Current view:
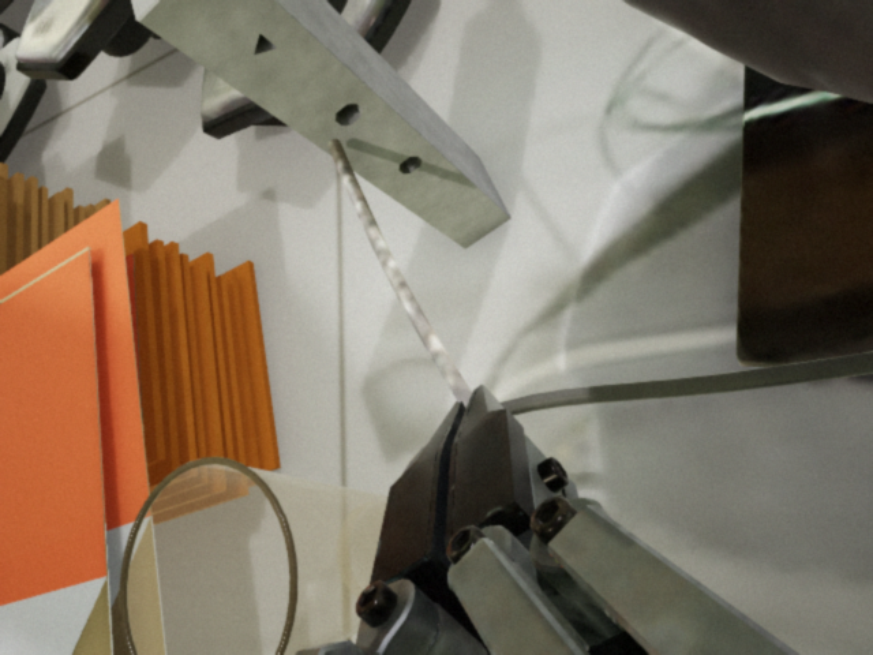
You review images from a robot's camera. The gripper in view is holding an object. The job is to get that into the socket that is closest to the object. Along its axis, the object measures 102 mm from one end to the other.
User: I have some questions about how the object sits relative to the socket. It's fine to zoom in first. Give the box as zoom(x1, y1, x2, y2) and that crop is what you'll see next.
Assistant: zoom(240, 90, 400, 250)
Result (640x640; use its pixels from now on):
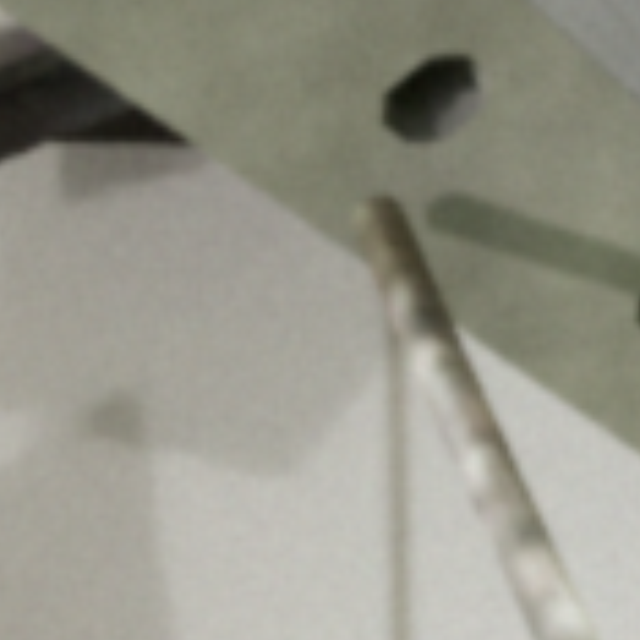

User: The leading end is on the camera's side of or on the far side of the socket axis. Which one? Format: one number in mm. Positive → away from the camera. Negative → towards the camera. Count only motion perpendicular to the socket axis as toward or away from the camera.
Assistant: 4.7

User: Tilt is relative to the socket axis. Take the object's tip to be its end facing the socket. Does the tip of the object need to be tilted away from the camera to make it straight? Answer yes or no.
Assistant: no

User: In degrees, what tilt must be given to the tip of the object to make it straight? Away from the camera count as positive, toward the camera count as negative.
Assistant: -2.3°

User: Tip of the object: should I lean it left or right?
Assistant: Right.

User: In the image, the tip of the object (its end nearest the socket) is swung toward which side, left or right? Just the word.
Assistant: left
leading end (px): (374, 213)
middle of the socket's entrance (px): (436, 99)
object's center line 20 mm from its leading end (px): (482, 410)
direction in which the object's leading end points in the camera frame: [-0.43, -0.79, 0.44]
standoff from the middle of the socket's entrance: 3.0 mm
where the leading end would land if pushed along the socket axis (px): (362, 182)
